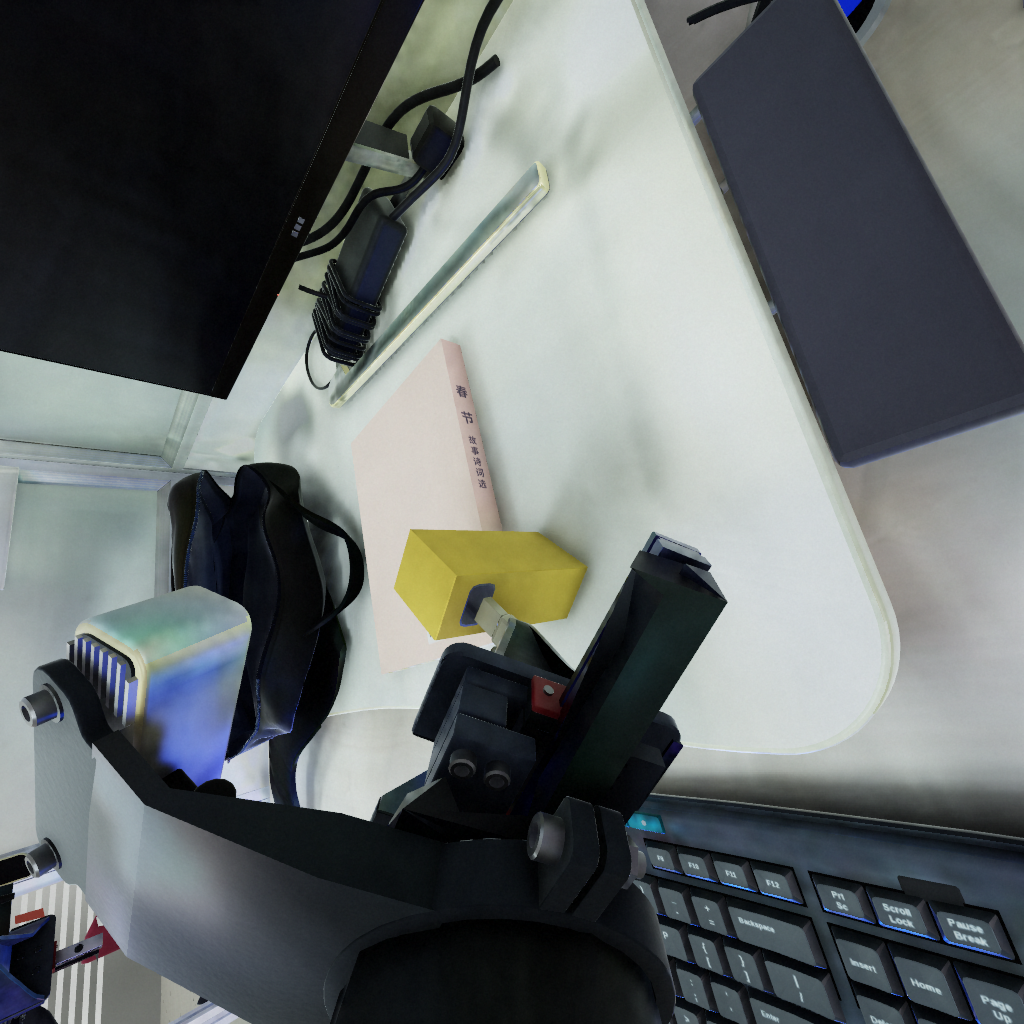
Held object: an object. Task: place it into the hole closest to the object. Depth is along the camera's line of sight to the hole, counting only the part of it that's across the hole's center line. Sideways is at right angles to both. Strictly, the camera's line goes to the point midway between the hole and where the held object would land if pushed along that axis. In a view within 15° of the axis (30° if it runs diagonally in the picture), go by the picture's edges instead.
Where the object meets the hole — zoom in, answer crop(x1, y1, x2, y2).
crop(420, 540, 520, 640)
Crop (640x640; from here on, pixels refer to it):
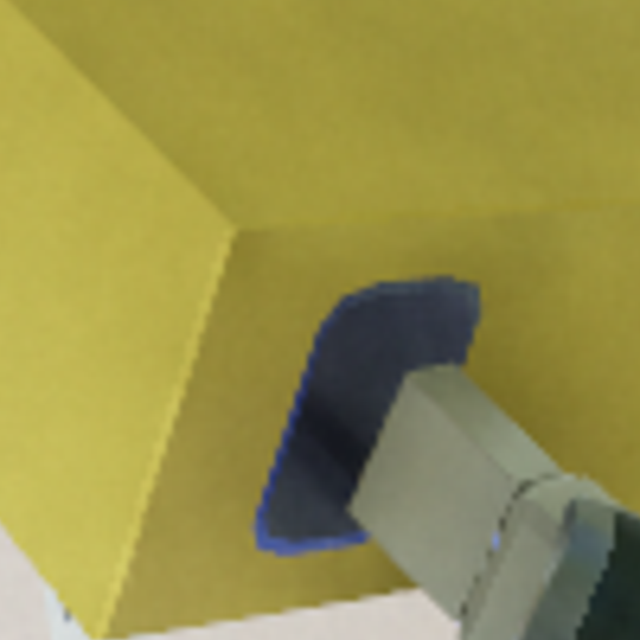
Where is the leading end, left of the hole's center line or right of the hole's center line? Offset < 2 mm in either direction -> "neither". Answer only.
neither
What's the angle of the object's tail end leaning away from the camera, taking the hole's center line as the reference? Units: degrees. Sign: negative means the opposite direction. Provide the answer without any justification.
9
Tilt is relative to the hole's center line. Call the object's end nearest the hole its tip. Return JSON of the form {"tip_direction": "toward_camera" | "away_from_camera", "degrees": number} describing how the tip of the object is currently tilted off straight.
{"tip_direction": "toward_camera", "degrees": 9}
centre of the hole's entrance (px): (369, 416)
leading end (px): (397, 435)
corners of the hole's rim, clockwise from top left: (336, 298), (484, 286), (399, 527), (252, 549)
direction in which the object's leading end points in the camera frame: [-0.65, -0.50, 0.57]
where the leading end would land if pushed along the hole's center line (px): (374, 411)
